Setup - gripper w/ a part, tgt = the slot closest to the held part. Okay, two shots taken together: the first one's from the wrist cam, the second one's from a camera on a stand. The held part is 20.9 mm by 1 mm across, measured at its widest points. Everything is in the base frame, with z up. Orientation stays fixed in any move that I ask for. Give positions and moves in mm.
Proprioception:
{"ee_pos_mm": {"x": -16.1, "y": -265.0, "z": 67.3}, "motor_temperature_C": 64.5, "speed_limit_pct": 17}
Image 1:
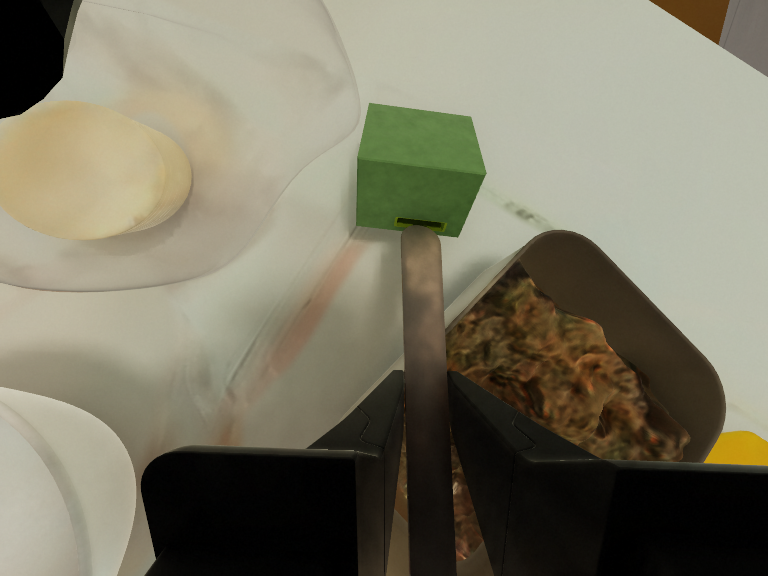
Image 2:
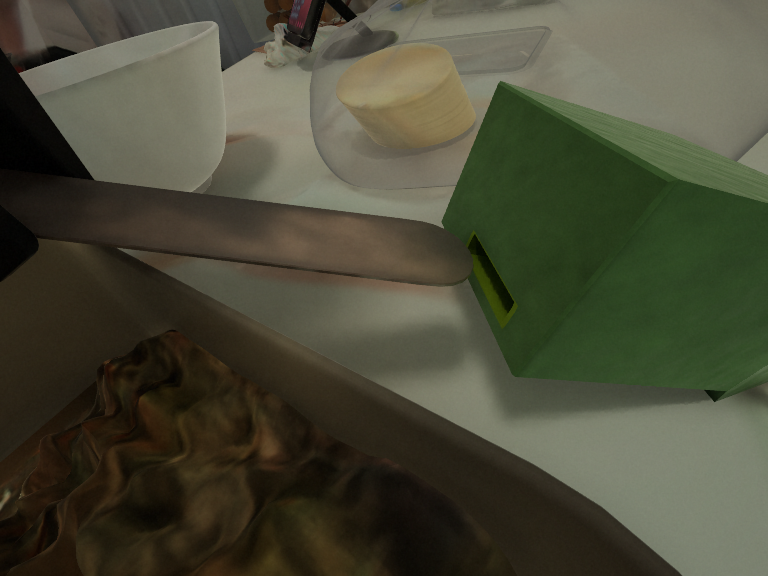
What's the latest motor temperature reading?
64.5 C

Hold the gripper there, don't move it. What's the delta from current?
{"x": 0.0, "y": 0.0, "z": 0.0}
